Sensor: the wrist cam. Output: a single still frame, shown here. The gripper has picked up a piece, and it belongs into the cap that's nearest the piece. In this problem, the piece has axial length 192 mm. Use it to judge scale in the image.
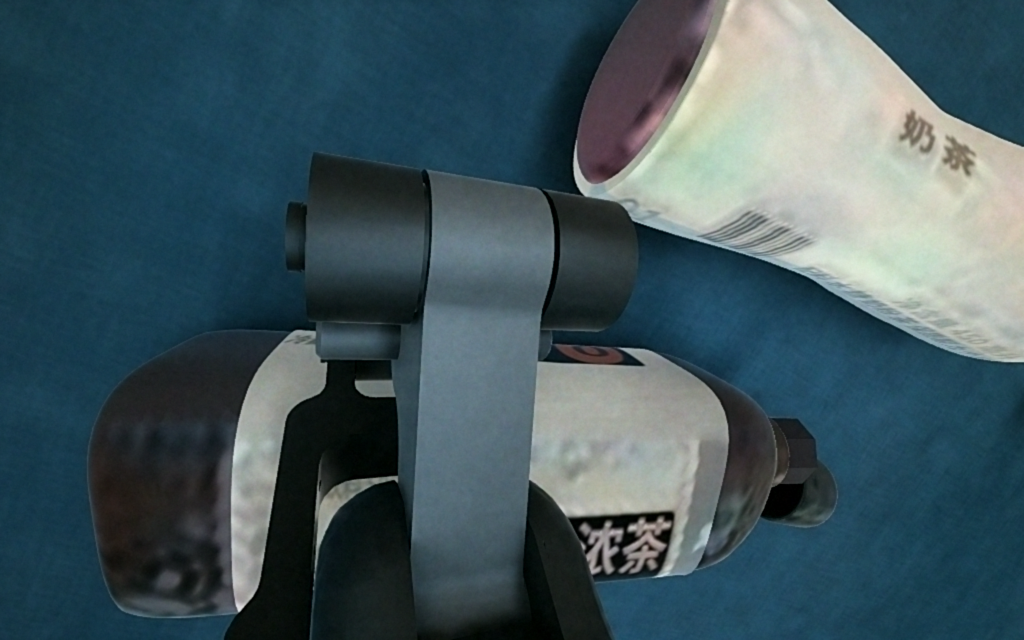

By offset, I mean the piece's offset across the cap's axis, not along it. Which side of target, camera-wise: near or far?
Near.
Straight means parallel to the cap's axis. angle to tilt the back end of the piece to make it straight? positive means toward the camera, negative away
+6.2°
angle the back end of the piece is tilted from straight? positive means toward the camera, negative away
-6.2°
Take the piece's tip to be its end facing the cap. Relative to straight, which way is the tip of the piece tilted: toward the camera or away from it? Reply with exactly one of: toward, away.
toward
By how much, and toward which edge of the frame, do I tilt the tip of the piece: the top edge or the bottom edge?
13.7° toward the bottom edge
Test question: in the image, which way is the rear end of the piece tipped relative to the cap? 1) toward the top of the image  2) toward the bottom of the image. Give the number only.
2
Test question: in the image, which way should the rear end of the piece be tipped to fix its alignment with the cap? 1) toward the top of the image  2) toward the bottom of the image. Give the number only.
1
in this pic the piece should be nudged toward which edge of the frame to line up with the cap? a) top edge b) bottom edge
b
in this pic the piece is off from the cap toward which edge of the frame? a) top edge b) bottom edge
a
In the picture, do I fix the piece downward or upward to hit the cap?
Fix it downward in the picture.
